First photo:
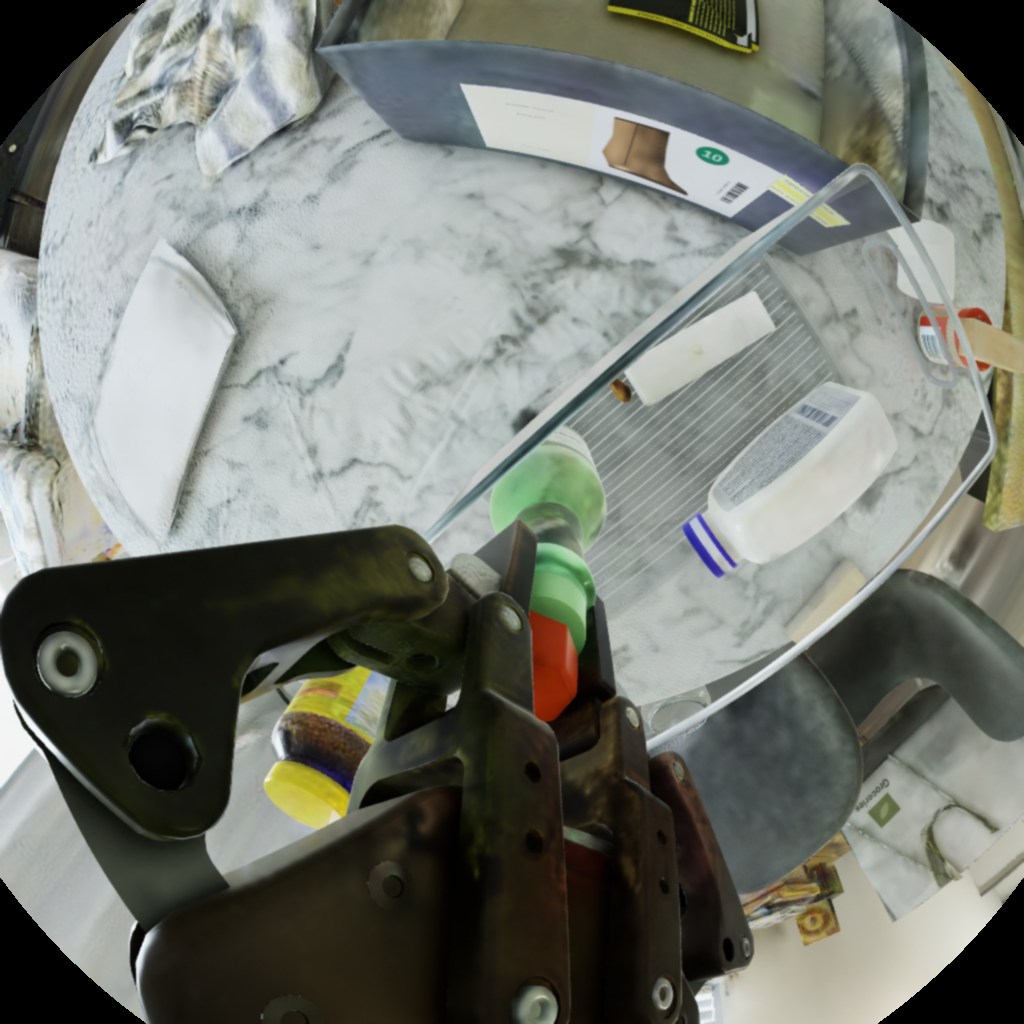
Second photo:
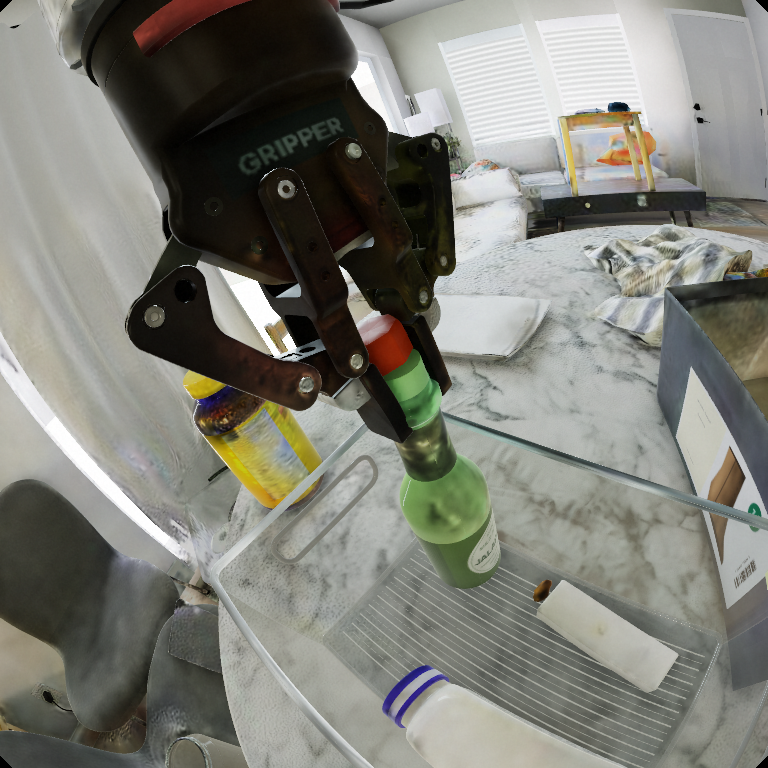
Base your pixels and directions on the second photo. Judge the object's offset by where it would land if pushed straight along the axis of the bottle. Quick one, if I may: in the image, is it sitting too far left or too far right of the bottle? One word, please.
left
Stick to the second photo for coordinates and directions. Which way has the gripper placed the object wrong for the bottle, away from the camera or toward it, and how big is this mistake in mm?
Away from the camera, 3 mm.
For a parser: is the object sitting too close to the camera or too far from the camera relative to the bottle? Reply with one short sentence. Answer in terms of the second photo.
It is too far from the camera.
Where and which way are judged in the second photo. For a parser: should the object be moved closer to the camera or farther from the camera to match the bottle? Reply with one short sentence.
It should be moved closer to the camera.
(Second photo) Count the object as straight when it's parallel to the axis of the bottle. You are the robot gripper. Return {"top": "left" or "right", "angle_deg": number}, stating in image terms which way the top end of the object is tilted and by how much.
{"top": "left", "angle_deg": 6}
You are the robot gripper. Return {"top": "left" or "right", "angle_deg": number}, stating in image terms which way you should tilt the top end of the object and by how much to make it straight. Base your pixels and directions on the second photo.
{"top": "right", "angle_deg": 6}
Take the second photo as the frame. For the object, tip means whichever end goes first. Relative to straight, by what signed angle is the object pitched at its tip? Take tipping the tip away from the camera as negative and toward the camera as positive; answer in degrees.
+2°
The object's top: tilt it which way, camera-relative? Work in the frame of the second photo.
Toward the camera.
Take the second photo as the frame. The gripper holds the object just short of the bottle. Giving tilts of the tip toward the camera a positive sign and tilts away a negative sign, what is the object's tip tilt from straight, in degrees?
+2°
